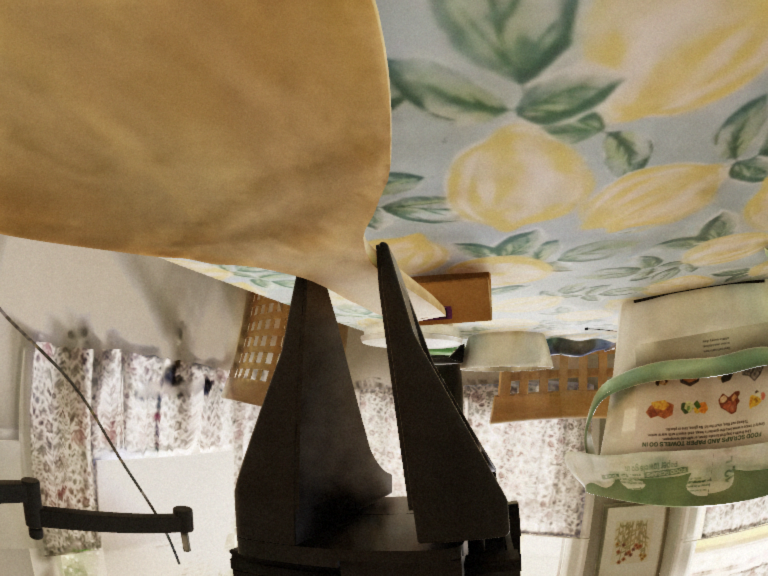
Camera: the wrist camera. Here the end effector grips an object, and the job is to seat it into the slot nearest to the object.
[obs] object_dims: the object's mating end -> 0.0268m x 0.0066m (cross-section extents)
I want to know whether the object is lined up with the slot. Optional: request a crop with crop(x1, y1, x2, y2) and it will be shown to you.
crop(360, 260, 460, 360)
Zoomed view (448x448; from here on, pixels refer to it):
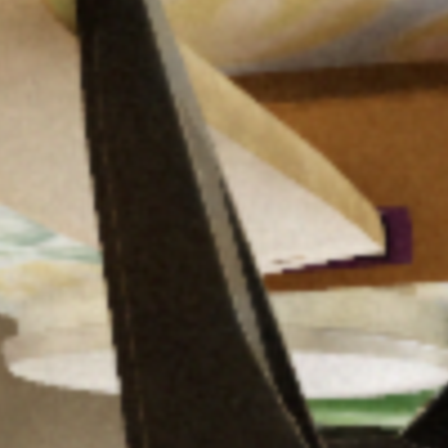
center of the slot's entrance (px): [301, 241]
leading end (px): [301, 247]
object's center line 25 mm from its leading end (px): [271, 232]
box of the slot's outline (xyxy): [213, 213, 391, 271]
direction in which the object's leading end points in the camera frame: [0.27, 0.15, 0.95]
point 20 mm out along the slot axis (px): [273, 242]
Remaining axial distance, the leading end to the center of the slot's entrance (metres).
Hard to tell from nearly end-on: roughly 0.000 to 0.013 m. A look from the side would settle it.
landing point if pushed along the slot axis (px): [311, 246]
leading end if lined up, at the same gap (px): [290, 241]
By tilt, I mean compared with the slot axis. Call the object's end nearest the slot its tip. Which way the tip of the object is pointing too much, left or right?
It points too much to the left.
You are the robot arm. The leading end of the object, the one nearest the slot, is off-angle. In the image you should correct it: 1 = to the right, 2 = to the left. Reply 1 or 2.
1
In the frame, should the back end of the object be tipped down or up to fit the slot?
down
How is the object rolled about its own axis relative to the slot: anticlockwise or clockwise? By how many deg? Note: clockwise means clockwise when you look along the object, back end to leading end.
8 deg anticlockwise
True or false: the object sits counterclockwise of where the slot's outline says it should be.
True.
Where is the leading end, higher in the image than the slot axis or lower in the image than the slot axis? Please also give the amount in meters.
0.001 m lower
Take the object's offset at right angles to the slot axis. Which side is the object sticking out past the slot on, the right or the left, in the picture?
right
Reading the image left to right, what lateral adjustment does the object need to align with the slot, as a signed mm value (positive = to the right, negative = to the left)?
-2 mm
